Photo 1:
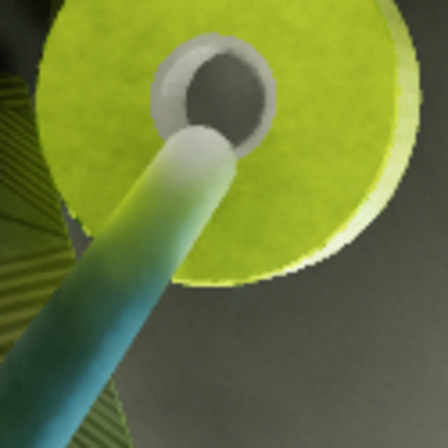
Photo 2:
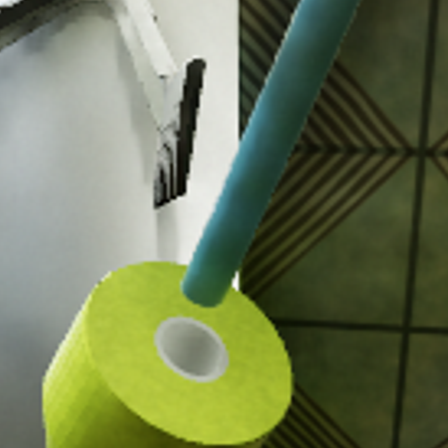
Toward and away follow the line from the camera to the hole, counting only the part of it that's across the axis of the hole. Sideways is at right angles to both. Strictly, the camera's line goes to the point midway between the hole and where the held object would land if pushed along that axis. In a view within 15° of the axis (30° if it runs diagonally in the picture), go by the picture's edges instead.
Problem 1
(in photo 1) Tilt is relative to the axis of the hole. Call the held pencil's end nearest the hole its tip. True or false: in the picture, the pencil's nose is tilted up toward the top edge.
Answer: True
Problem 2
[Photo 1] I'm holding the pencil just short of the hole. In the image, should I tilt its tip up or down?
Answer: Down
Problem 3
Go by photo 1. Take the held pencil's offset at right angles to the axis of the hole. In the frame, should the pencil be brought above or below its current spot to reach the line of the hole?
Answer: Above
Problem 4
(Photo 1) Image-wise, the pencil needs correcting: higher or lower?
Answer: Higher
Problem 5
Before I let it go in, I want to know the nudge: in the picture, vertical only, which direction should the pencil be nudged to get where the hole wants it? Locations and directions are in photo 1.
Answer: Up
